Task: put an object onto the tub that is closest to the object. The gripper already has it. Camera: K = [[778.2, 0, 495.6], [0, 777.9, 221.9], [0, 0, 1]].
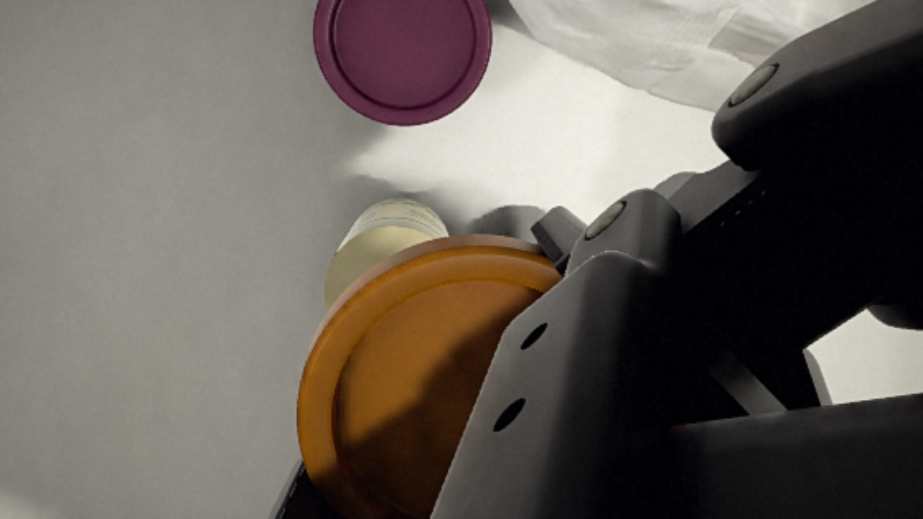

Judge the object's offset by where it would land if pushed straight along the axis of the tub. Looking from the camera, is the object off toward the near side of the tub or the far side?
Near side
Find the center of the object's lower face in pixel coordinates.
[471, 395]
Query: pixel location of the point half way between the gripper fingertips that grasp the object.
[471, 374]
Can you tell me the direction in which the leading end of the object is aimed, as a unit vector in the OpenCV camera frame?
[-0.15, -0.23, 0.96]
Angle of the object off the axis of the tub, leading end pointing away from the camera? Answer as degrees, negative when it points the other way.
2
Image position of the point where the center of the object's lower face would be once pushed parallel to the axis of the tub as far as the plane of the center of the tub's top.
[451, 204]
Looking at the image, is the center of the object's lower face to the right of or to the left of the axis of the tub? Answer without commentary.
Right
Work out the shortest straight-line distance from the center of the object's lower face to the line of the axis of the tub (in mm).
33.6 mm
